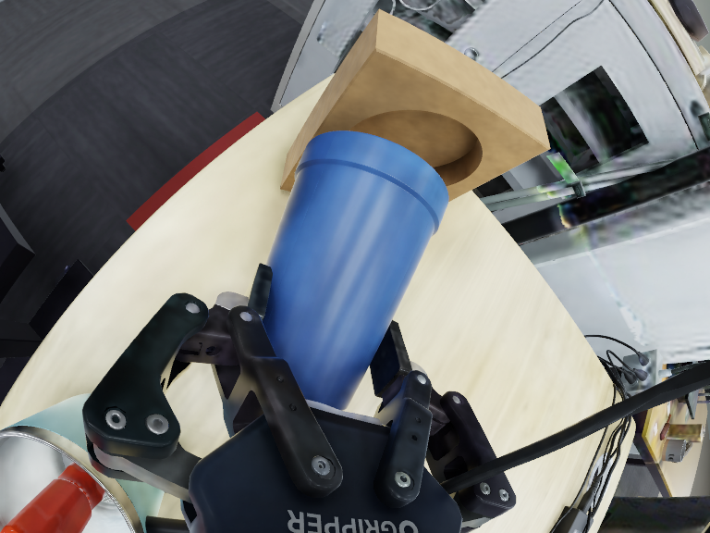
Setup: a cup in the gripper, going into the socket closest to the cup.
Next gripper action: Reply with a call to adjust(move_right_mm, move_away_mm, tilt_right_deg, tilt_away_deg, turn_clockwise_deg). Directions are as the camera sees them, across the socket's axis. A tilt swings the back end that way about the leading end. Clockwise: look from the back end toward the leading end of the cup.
adjust(20.4, 6.9, 16, 0, 0)

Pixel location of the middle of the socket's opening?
[411, 156]

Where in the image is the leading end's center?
[375, 180]

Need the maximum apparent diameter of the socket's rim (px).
142 px

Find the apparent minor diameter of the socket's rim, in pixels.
80 px

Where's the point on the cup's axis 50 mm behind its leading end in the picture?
[341, 262]

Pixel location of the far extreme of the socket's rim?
[407, 190]

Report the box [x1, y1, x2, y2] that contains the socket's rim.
[340, 110, 482, 190]

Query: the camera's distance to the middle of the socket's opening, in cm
20.9 cm

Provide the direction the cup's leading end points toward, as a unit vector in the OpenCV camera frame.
[0.36, -0.91, 0.22]

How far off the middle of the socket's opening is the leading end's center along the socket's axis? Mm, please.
21.8 mm

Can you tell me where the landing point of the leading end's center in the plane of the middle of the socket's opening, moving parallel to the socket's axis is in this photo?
[377, 148]

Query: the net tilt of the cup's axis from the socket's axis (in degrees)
16.4 deg
